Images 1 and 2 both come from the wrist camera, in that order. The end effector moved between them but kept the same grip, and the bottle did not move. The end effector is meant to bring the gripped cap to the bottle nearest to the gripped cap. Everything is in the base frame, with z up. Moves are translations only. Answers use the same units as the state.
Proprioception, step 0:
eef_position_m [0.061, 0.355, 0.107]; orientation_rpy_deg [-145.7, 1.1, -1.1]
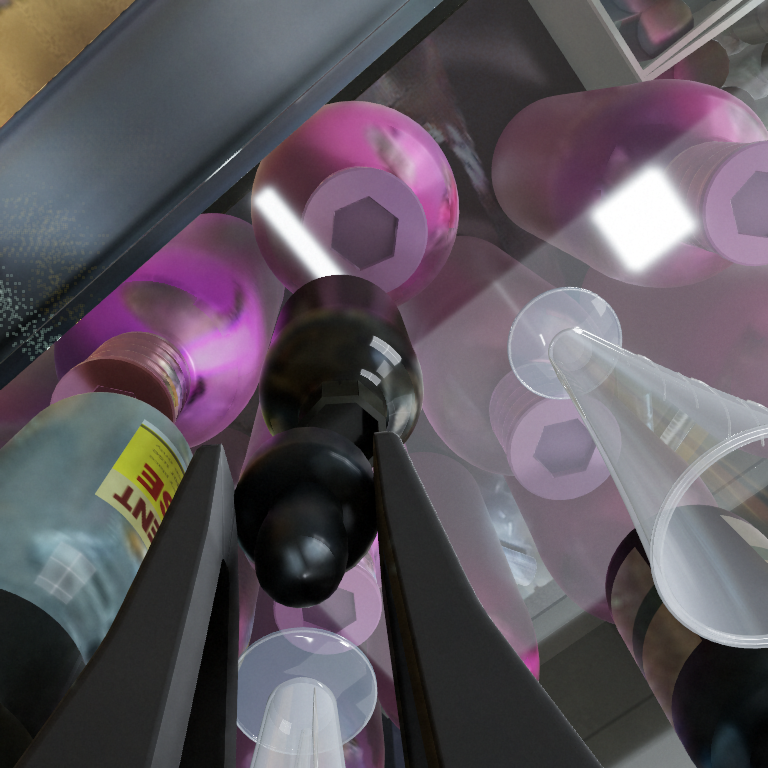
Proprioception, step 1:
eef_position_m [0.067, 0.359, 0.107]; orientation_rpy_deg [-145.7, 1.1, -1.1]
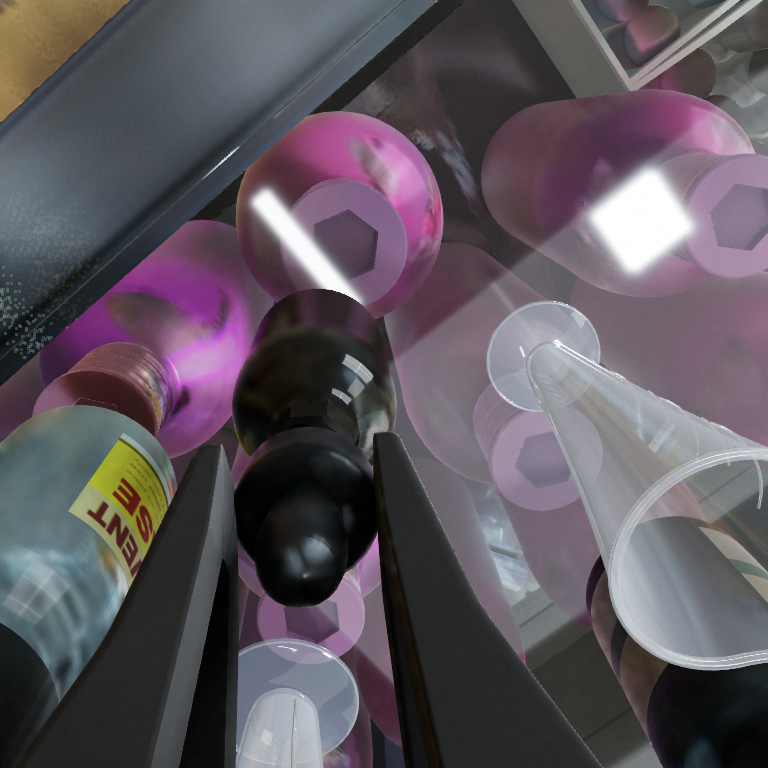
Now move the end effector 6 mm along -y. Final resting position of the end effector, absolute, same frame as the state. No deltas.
[0.067, 0.353, 0.107]
